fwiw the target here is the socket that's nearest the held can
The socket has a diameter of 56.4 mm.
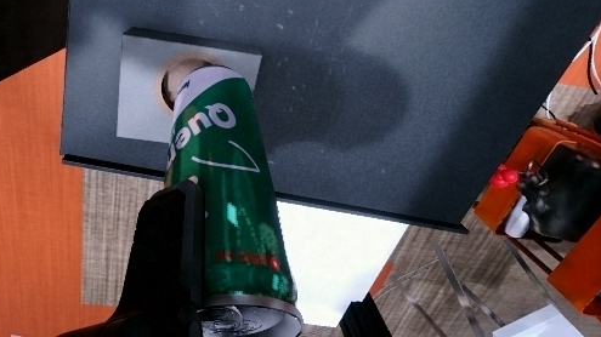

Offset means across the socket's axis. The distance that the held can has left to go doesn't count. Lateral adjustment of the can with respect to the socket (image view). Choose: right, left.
Left
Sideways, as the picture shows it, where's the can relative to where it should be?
Too far right
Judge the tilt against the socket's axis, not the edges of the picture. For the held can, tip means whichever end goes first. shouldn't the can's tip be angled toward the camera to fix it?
no
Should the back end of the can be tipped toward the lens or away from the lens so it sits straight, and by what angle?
Toward the lens, 14°
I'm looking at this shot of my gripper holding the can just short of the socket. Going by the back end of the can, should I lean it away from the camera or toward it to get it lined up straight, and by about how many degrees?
Toward the camera, 14°
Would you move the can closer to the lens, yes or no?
No
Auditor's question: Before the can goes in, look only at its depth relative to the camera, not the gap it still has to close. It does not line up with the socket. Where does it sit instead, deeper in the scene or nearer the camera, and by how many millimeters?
Nearer the camera, 16.0 mm
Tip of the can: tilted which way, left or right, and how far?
2° to the left
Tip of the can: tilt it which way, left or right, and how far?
2° to the right
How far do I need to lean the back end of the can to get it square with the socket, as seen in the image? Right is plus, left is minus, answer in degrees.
-2°
